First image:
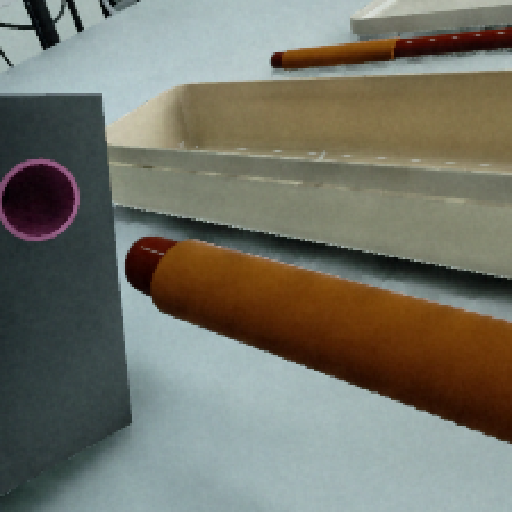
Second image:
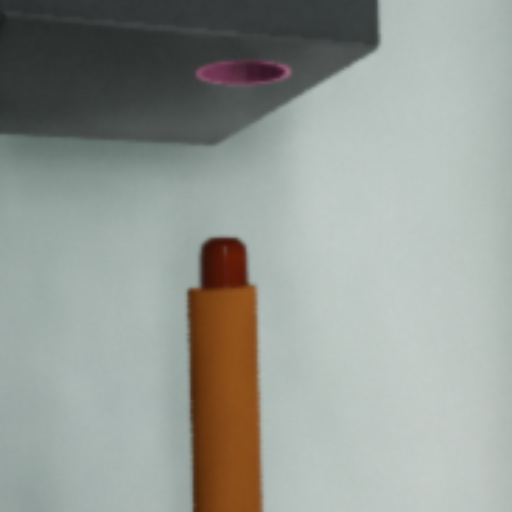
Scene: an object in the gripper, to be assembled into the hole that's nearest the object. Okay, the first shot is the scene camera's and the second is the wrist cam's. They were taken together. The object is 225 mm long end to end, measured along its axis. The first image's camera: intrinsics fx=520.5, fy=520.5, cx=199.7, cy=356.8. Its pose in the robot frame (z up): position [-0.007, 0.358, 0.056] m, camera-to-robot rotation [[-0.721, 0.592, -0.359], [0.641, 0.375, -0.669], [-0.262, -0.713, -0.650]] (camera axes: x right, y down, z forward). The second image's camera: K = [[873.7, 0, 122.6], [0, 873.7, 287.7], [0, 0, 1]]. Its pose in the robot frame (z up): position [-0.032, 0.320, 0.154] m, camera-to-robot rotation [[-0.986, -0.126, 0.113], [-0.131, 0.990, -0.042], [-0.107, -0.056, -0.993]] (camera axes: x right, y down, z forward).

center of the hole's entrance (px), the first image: [40, 200]
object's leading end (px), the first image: [138, 261]
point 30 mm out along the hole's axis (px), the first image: [184, 228]
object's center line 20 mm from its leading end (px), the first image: [273, 305]
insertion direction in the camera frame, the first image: [-0.73, -0.29, 0.61]
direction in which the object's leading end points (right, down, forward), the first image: [-0.75, -0.33, 0.57]
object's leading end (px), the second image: [222, 237]
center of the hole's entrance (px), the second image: [243, 73]
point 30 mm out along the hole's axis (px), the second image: [246, 279]
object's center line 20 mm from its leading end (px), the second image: [225, 372]
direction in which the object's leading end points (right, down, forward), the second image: [-0.02, -1.00, 0.00]
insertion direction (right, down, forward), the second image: [-0.01, -1.00, 0.06]
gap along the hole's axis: 23.4 mm
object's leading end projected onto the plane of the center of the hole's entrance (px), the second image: [220, 81]
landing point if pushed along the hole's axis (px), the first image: [35, 233]
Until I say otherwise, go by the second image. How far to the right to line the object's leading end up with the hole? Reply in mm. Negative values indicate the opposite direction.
3.3
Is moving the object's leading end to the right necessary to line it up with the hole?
yes
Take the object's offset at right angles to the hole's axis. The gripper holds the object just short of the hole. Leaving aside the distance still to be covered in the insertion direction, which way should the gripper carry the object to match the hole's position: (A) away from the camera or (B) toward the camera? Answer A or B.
B
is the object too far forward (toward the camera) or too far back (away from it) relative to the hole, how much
too far back, 3.6 mm
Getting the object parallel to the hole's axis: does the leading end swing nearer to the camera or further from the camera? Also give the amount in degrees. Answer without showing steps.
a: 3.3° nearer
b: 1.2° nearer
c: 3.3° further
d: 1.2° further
c
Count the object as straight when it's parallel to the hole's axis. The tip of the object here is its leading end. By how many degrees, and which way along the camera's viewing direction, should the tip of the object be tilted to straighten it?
3.3° away from the camera
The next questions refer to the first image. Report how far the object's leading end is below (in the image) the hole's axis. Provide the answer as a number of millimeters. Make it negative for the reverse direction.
4.9
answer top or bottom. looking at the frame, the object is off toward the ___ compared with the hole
bottom
